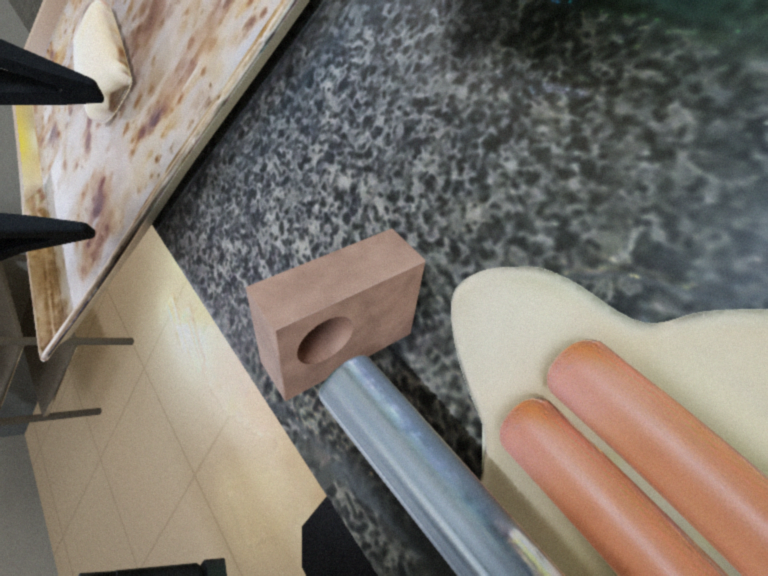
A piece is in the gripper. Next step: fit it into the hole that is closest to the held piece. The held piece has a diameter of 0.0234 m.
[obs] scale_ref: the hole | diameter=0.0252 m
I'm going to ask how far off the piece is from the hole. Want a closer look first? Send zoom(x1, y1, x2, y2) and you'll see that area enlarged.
zoom(180, 166, 590, 576)
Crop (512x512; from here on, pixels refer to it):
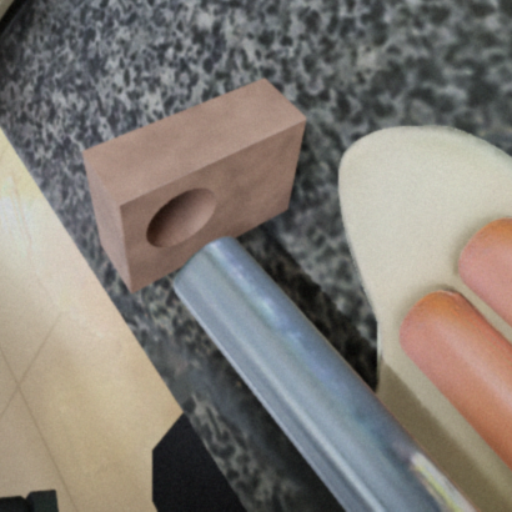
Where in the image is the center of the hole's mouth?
(182, 218)
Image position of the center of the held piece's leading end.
(205, 264)
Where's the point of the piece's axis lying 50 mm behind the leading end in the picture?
(322, 403)
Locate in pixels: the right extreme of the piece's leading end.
(235, 238)
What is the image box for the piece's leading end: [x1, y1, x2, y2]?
[172, 235, 236, 292]
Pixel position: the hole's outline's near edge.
(169, 200)
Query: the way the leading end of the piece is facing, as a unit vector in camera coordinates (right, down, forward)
[-0.64, -0.63, 0.45]
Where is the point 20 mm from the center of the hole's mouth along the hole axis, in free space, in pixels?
(217, 265)
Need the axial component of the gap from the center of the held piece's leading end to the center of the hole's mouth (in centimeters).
1.73 cm
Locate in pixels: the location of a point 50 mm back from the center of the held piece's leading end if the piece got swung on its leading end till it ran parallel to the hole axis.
(312, 410)
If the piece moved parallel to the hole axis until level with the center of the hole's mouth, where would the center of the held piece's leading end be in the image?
(175, 223)
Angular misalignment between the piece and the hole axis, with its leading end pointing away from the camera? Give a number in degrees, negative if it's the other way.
-4
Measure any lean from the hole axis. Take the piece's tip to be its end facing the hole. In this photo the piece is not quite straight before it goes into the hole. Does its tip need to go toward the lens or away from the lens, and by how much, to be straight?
Away from the lens, 4°
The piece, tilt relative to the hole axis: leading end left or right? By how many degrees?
Left, 3 degrees
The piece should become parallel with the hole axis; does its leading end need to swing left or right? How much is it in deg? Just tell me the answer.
Right, 3 degrees
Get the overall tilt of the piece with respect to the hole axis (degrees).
5 degrees
